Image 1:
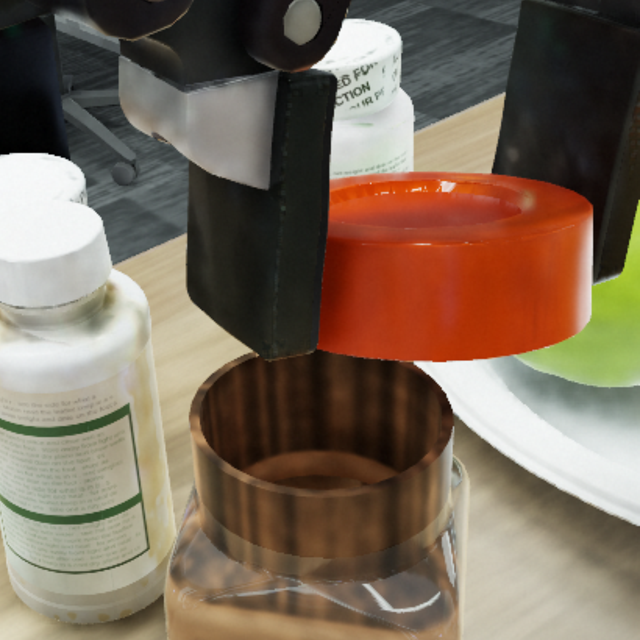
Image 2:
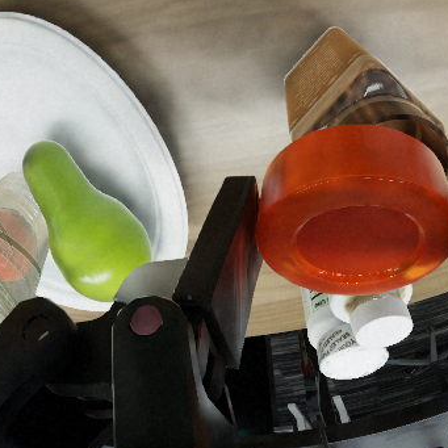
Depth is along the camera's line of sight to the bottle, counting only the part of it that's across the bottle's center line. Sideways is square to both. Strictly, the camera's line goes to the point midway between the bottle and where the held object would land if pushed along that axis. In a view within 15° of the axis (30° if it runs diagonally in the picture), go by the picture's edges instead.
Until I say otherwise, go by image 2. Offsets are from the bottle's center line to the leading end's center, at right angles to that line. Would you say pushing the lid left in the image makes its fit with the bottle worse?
Yes
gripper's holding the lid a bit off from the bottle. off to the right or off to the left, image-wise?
to the left
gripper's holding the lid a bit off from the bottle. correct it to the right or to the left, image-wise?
to the right
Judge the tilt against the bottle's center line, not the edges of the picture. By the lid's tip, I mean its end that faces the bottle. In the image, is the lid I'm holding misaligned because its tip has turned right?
Yes
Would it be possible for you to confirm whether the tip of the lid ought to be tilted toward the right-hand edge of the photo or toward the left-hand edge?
It ought to be tilted toward the left-hand edge.
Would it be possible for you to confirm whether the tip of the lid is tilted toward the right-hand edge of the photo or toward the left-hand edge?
It is tilted toward the right-hand edge.
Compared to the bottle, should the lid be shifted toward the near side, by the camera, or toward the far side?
Toward the far side, 9.2 mm.
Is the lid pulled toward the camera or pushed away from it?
pulled
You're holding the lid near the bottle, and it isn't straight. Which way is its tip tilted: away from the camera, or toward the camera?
toward
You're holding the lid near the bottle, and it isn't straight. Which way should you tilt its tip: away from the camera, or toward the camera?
away
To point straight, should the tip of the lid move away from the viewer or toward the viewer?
away
